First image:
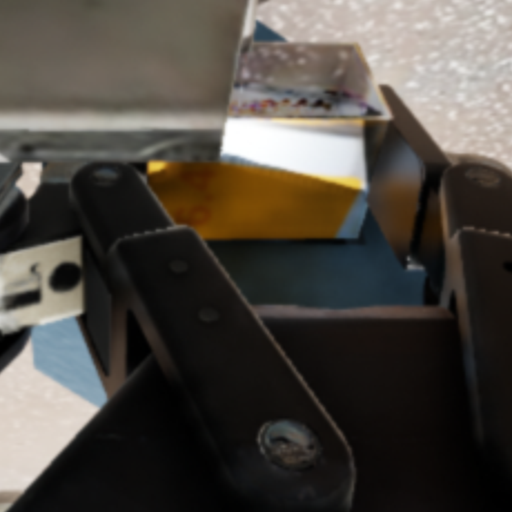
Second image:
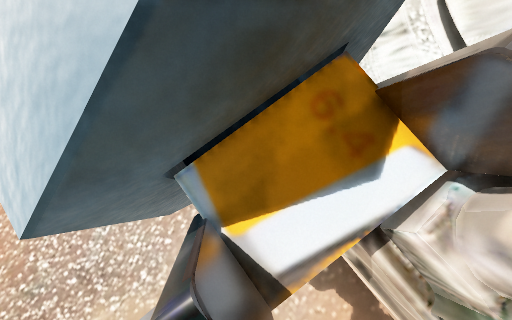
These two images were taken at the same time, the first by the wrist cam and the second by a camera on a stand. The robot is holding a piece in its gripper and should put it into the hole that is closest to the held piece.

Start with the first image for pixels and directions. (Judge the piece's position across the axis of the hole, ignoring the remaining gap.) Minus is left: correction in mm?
-0.6 mm
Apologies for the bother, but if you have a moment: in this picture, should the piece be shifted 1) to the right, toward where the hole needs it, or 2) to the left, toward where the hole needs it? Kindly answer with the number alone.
2
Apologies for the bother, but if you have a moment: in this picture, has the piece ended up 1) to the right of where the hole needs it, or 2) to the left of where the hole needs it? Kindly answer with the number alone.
1
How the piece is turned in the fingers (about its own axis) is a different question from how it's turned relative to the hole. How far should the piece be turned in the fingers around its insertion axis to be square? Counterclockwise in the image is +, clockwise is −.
-2°
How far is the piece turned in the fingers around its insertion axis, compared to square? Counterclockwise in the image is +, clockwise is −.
2°
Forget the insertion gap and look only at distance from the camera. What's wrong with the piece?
Too close to the camera.
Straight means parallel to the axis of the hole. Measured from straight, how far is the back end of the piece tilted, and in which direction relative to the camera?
3°, away from the camera
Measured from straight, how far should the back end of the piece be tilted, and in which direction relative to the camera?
3°, toward the camera
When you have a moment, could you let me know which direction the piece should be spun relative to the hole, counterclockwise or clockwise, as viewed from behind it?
Clockwise
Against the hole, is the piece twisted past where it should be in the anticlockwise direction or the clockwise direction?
anticlockwise
